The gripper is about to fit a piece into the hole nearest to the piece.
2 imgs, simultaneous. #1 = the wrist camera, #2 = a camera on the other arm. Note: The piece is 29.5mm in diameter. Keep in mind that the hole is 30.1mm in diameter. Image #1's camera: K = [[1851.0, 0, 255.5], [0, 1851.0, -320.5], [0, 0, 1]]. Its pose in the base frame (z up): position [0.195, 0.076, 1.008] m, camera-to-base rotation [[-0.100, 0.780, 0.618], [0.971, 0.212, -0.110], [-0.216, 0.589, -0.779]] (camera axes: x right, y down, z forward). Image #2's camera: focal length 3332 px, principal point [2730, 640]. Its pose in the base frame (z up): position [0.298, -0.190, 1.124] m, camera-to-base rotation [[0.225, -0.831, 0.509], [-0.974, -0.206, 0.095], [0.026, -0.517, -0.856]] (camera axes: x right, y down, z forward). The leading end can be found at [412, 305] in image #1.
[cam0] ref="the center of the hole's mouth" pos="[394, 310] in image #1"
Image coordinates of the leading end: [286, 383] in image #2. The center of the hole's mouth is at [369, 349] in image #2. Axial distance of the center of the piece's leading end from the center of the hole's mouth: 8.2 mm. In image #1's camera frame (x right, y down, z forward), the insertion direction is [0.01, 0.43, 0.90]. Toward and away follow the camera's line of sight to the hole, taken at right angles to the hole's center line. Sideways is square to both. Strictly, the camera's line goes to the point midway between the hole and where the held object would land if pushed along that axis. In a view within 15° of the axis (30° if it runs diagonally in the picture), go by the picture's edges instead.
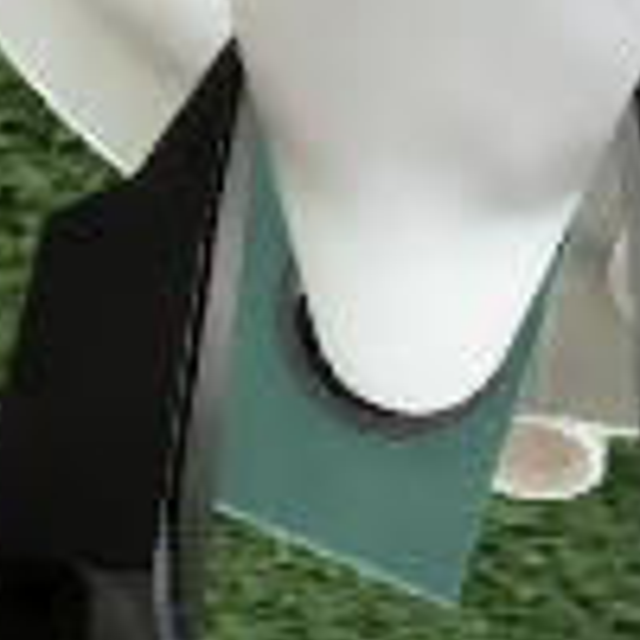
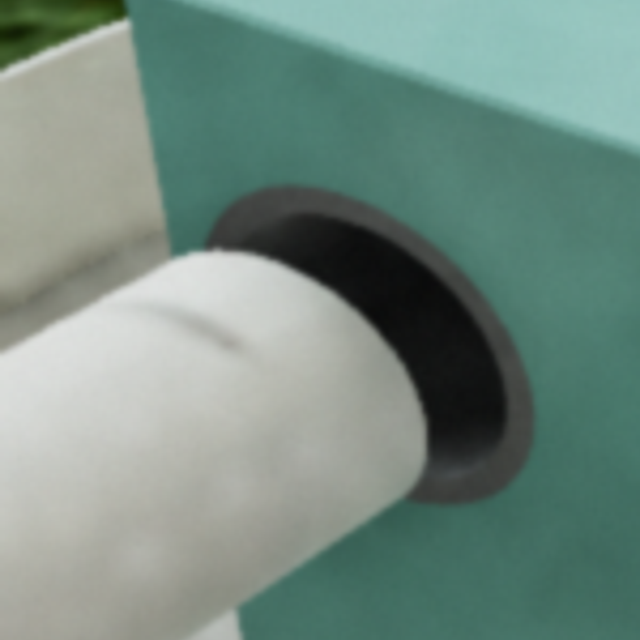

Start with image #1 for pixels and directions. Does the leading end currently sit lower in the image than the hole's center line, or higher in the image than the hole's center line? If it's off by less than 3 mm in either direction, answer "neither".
neither
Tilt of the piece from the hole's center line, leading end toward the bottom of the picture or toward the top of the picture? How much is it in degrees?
Down, 1 deg
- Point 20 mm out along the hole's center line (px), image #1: [402, 293]
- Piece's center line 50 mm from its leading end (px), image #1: [417, 249]
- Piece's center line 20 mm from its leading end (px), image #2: [128, 478]
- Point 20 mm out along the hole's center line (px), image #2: [208, 438]
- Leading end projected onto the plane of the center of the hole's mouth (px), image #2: [350, 347]
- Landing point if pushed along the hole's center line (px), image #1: [408, 312]
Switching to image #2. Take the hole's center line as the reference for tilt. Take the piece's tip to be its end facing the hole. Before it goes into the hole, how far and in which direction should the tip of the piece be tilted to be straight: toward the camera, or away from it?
3° toward the camera
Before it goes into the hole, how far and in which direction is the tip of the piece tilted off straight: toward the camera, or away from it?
3° away from the camera
